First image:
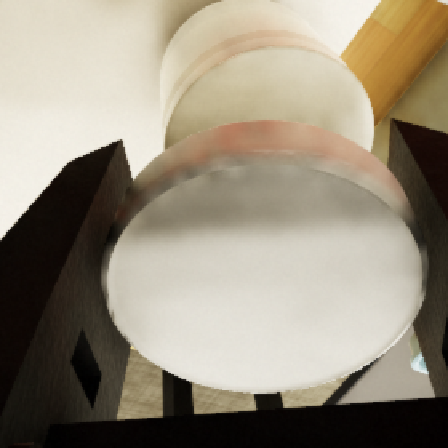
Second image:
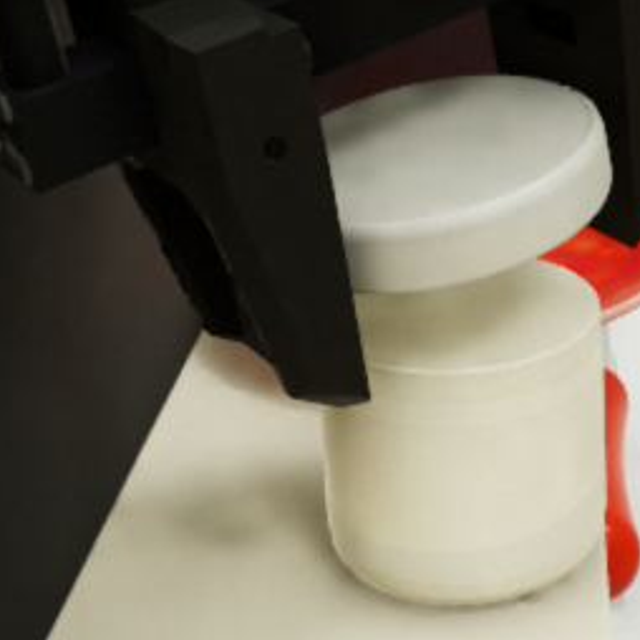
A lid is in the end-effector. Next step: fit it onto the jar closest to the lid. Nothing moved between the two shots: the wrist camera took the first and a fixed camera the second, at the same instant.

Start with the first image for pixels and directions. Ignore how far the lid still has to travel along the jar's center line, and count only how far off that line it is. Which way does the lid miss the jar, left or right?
left
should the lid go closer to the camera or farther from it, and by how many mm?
closer to the camera, 4 mm
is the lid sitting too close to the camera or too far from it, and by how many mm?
too far from the camera, 4 mm
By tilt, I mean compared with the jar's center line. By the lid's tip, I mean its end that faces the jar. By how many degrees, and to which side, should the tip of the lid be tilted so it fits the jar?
10° to the left
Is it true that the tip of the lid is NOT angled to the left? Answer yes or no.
yes
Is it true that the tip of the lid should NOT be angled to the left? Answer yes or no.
no
